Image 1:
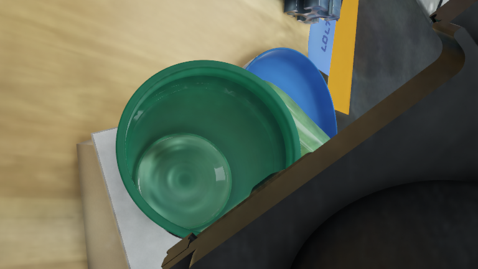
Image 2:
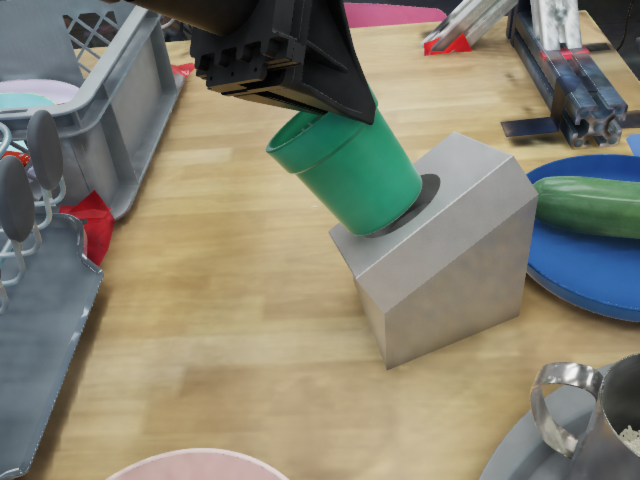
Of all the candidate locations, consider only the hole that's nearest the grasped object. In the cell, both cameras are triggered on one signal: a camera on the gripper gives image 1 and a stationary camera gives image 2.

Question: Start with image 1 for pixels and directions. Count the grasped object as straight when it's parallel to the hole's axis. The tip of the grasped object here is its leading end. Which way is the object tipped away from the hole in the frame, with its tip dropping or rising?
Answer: dropping
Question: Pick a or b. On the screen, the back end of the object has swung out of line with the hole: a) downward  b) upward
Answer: b
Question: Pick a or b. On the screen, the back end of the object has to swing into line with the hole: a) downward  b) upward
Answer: a
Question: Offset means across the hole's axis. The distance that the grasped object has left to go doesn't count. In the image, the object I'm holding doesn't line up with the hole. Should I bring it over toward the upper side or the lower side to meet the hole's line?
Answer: lower
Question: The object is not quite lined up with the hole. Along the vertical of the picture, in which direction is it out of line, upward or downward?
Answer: Upward
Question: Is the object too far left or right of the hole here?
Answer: left
